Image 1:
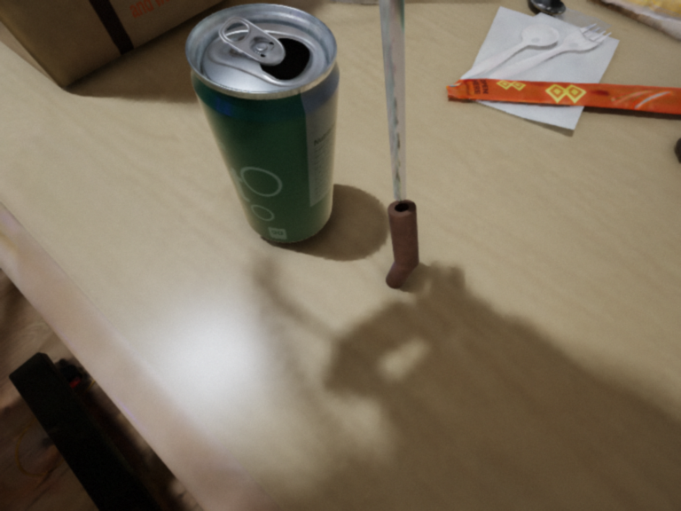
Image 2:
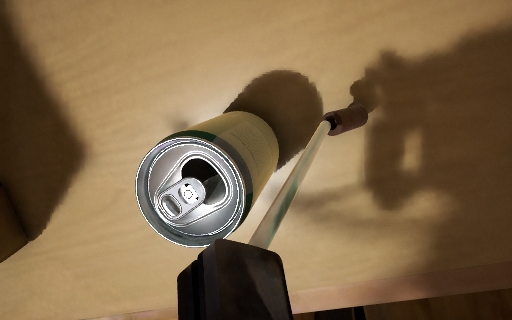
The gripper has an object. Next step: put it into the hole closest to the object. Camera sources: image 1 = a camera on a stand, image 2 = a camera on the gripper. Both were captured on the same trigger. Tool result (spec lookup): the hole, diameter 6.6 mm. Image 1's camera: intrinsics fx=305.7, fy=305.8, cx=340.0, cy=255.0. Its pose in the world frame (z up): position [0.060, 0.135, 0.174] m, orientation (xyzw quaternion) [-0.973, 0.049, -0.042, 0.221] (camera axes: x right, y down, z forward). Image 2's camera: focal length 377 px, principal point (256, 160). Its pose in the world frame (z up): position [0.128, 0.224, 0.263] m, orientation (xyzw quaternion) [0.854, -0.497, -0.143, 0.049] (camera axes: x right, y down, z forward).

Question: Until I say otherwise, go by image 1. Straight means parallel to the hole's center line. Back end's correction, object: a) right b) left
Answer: b
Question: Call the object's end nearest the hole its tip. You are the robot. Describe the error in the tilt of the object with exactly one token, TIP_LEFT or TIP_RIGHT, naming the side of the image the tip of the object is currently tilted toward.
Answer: TIP_LEFT
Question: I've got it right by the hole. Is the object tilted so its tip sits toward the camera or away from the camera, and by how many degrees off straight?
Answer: Tip away from the camera, 19°
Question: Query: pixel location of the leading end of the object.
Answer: (400, 195)
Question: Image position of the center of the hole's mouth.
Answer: (401, 207)
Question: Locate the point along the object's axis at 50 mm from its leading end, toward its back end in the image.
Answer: (395, 94)
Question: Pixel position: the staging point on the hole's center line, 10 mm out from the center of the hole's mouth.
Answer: (400, 188)
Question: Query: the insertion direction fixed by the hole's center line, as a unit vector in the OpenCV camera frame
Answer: [0.21, 0.71, 0.67]
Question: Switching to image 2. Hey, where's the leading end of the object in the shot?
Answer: (325, 125)
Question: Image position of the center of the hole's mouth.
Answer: (331, 124)
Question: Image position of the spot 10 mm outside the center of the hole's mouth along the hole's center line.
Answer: (322, 126)
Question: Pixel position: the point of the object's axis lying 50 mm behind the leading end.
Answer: (302, 166)
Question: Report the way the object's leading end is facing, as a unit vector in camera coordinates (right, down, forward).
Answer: [0.34, -0.41, 0.85]
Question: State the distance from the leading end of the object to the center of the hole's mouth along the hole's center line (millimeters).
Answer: 6.4 mm
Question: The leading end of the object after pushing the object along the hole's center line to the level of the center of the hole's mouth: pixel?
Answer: (331, 124)
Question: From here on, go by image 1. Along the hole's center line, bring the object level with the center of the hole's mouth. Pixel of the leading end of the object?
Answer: (401, 207)
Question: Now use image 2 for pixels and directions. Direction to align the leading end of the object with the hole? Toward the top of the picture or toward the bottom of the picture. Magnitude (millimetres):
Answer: 0.0 mm
